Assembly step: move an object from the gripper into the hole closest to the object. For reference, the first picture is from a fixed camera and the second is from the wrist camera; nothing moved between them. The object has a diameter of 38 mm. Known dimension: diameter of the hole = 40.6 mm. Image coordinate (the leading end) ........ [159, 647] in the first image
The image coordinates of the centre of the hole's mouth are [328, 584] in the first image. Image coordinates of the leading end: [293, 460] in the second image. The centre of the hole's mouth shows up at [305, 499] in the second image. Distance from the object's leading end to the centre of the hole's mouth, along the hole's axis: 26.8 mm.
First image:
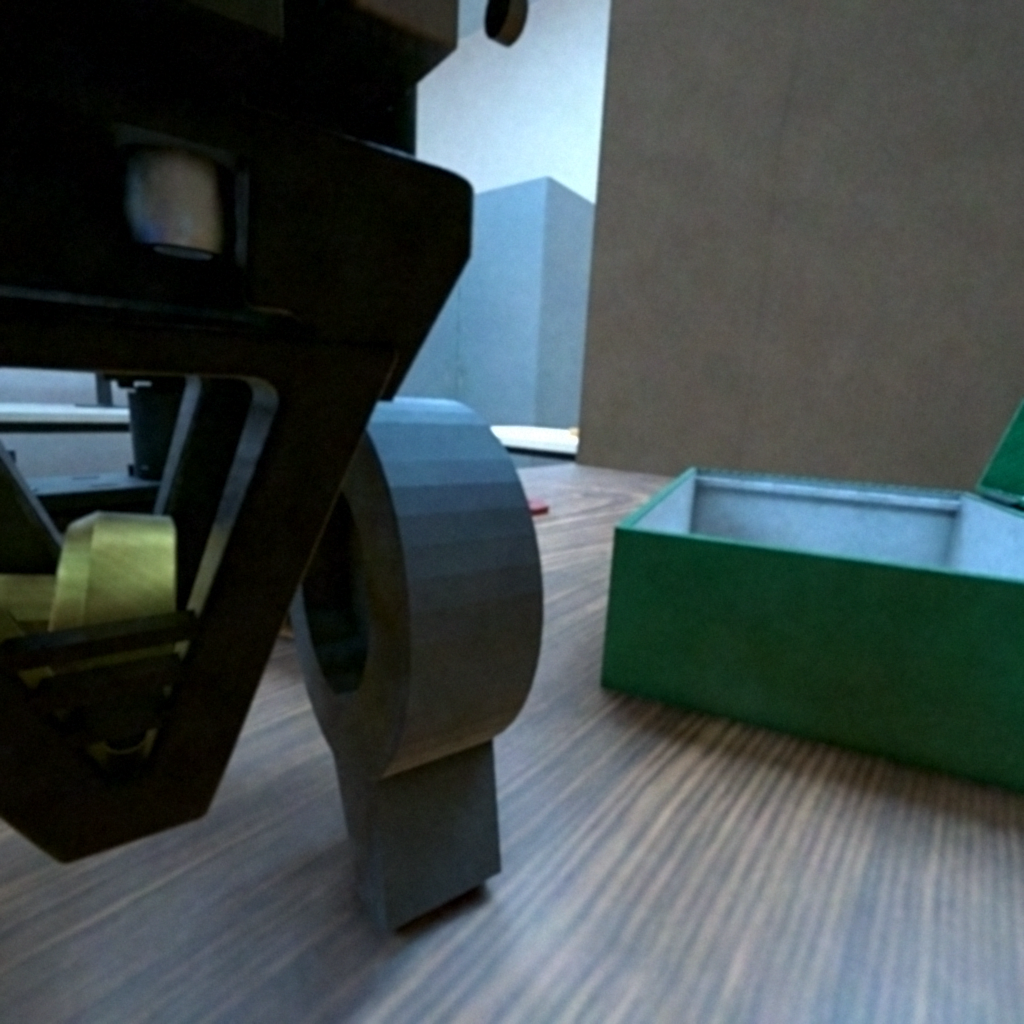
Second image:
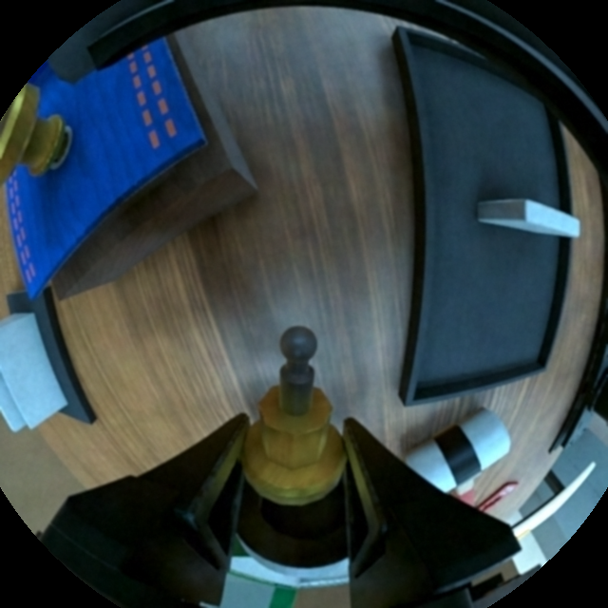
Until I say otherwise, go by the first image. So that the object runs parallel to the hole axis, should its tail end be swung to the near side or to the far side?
Far side

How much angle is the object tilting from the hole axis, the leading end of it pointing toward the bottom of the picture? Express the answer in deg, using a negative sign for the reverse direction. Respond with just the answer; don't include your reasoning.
8

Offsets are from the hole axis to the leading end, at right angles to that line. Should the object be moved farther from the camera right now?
Yes

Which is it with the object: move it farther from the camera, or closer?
Move it farther from the camera, 3.9 mm.
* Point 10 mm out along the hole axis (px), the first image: [270, 592]
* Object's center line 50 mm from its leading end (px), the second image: [297, 362]
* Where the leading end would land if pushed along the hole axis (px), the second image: [292, 492]
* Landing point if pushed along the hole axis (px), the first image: [338, 616]
